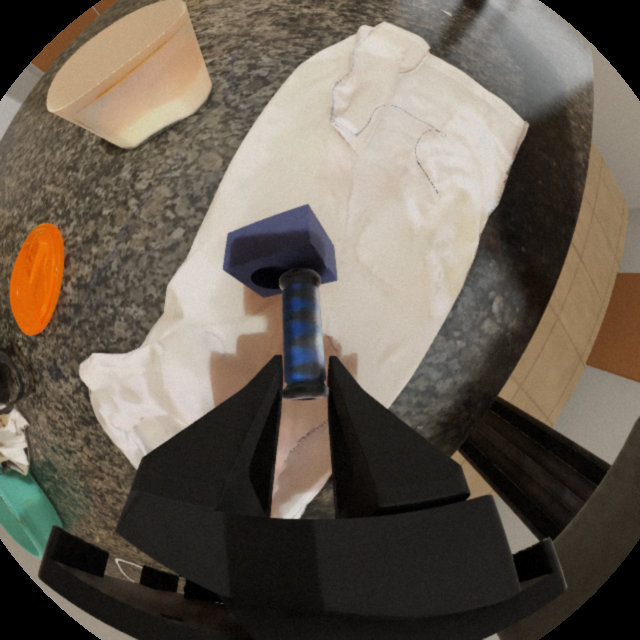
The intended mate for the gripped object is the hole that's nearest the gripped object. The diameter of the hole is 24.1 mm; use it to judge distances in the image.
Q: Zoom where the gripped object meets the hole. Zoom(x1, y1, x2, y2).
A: zoom(200, 180, 440, 420)
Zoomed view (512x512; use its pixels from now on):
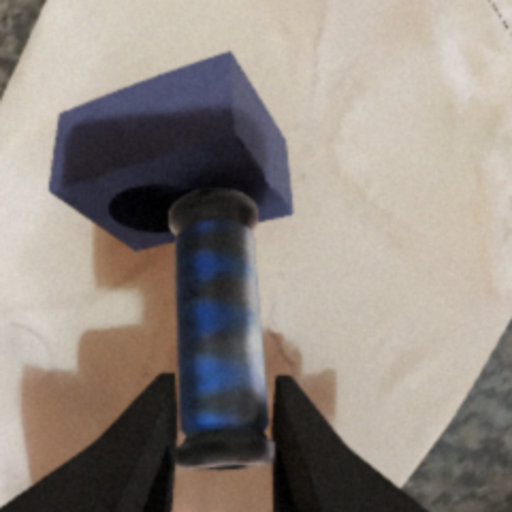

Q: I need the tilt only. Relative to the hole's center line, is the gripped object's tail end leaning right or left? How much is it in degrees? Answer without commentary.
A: Right, 1°

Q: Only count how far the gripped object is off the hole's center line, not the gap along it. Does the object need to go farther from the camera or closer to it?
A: Farther from the camera, by 5 mm.

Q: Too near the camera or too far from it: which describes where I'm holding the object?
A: Too near the camera.
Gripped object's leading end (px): (213, 209)
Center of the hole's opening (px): (157, 210)
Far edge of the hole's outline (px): (160, 232)
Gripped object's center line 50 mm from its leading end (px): (224, 426)
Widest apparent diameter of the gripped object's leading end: 88 px
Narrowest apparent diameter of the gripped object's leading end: 44 px
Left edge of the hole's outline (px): (108, 211)
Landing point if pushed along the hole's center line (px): (212, 198)
